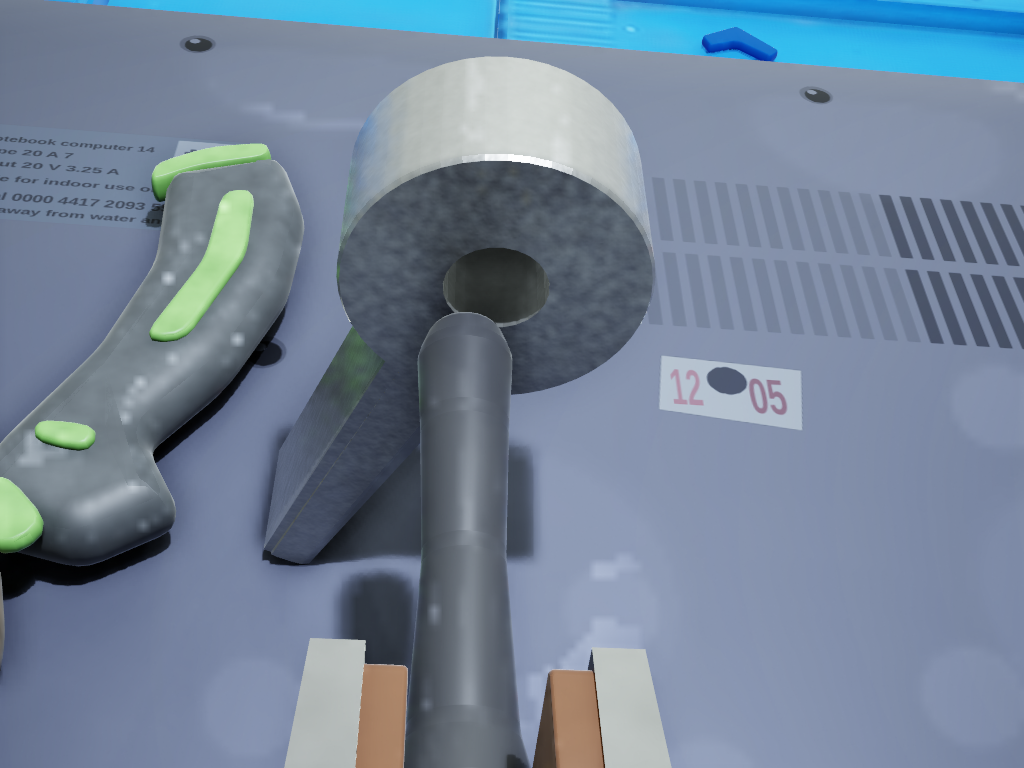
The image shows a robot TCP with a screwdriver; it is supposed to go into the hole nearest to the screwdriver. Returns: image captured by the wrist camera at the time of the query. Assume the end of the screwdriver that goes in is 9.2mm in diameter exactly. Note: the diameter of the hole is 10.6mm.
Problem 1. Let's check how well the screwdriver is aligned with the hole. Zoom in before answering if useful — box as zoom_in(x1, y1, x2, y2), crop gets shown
zoom_in(190, 140, 630, 580)
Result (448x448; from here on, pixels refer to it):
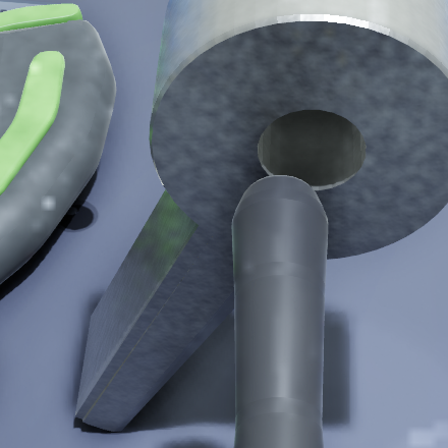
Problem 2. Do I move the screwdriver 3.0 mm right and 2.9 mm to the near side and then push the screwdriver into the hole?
Not yet. Swing the screwdriver's rear end 6 degrees to the near side, pivoting on its leading end. Then make that move, and guide it straight in.
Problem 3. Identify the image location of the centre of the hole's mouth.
(311, 151)
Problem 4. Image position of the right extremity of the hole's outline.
(366, 152)
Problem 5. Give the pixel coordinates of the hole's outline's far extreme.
(310, 190)
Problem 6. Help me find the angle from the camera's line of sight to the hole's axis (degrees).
42 degrees
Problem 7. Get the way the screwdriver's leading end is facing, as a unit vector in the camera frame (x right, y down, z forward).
[-0.02, -0.79, 0.61]
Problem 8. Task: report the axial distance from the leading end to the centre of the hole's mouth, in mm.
2.5 mm
